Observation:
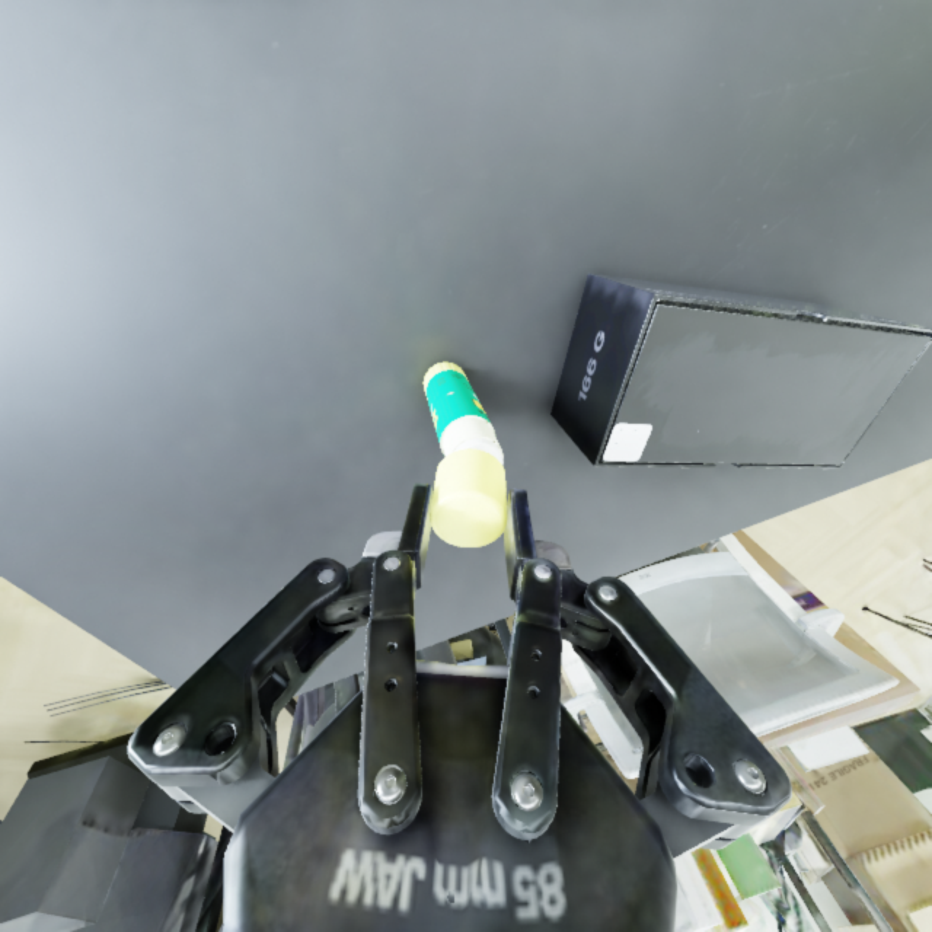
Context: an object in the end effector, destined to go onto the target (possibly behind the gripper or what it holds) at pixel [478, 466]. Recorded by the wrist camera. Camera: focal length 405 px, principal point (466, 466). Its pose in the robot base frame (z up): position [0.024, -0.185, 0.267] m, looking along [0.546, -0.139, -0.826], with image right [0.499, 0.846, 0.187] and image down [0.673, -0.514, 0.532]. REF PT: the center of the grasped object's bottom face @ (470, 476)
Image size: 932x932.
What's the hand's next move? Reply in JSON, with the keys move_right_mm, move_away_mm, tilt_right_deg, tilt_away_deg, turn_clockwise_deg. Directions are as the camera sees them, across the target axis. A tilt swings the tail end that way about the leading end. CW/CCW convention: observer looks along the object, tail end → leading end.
{"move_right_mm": 4.9, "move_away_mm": 3.6, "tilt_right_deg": 14, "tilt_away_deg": 0, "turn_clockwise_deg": 0}
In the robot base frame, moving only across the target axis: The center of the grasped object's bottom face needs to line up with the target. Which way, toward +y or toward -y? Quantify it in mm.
4 mm +y
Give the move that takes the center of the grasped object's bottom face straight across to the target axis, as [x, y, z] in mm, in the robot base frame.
[4.6, 4.0, 0.0]
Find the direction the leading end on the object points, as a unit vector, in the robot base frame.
[0.06, 0.23, -0.97]
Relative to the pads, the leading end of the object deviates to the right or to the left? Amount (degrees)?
0°
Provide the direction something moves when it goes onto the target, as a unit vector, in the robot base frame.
[0.00, 0.00, -1.00]
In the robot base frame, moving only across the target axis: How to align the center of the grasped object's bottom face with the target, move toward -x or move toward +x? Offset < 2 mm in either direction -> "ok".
+x
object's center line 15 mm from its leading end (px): (469, 498)
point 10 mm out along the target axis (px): (483, 478)
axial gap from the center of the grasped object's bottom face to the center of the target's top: 11 mm
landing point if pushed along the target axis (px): (466, 464)
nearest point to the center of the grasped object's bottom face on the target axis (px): (483, 479)
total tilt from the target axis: 14°
